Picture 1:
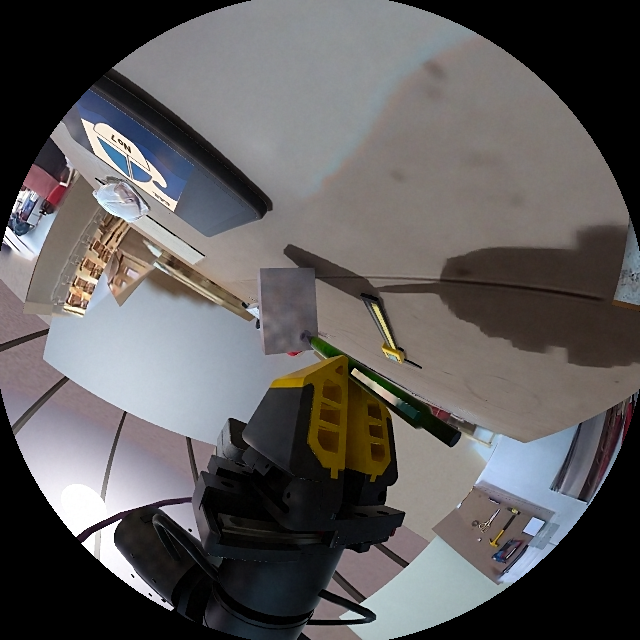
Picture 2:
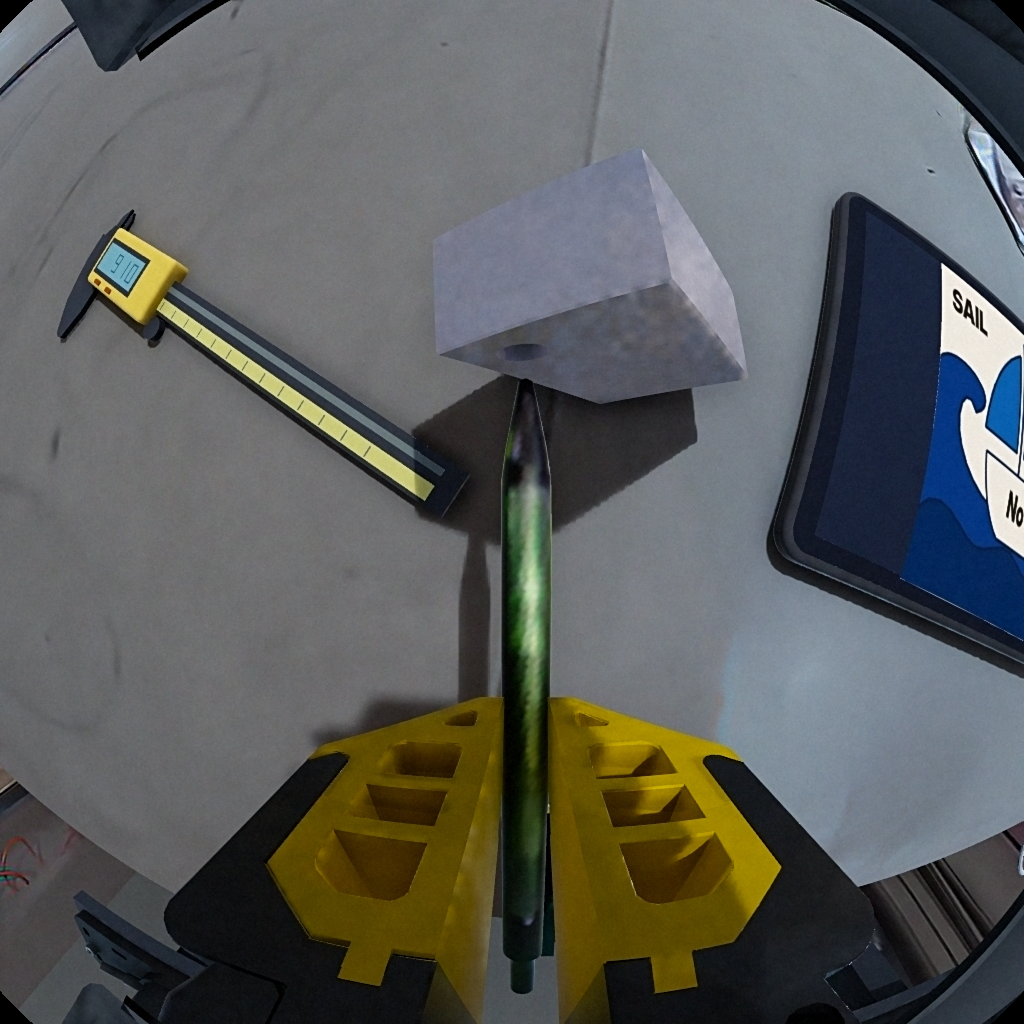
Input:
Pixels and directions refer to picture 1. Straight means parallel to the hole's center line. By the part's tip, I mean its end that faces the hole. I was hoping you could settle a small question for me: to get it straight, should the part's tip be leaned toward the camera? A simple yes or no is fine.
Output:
No
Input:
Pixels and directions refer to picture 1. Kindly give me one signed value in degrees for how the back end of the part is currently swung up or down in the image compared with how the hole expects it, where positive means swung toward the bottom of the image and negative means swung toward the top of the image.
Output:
+7°
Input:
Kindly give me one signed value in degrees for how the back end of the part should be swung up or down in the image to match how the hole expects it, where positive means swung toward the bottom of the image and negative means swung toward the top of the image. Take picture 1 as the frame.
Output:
-7°
